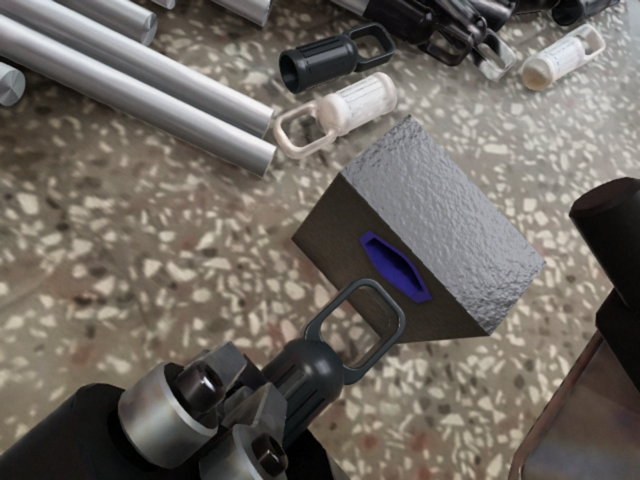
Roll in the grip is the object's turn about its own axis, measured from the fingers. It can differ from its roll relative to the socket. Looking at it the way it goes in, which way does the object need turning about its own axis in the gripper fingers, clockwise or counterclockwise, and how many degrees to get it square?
5° clockwise
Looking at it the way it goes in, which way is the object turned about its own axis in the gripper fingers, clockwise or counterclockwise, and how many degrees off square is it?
5° counterclockwise
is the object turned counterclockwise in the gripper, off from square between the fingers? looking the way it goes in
yes
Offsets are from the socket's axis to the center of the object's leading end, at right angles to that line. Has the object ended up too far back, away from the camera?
No
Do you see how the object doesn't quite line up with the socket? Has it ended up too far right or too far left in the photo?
It's ended up too far right.
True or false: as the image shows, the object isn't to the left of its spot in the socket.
True
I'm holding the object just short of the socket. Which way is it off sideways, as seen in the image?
Right.
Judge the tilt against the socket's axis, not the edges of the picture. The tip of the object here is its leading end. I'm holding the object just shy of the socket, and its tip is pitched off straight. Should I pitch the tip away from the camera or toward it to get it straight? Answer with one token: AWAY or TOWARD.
AWAY
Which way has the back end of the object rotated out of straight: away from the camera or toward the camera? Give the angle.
Away from the camera, 4°
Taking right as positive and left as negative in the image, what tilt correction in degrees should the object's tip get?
-2°
